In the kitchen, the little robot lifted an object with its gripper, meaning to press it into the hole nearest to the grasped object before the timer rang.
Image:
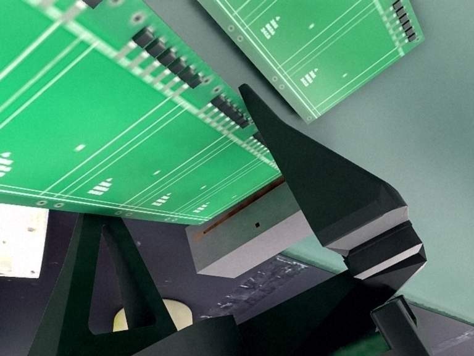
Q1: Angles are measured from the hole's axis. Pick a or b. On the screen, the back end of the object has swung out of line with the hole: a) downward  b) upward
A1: a
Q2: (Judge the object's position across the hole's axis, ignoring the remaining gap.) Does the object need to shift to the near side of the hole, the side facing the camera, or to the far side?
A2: far
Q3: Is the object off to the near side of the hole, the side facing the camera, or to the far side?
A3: near
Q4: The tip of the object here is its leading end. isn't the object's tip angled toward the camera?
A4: no
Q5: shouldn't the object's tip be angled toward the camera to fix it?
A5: yes
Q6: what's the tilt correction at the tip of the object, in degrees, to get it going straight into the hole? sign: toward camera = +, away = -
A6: +14°
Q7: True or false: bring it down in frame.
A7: True
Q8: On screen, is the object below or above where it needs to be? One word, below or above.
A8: above
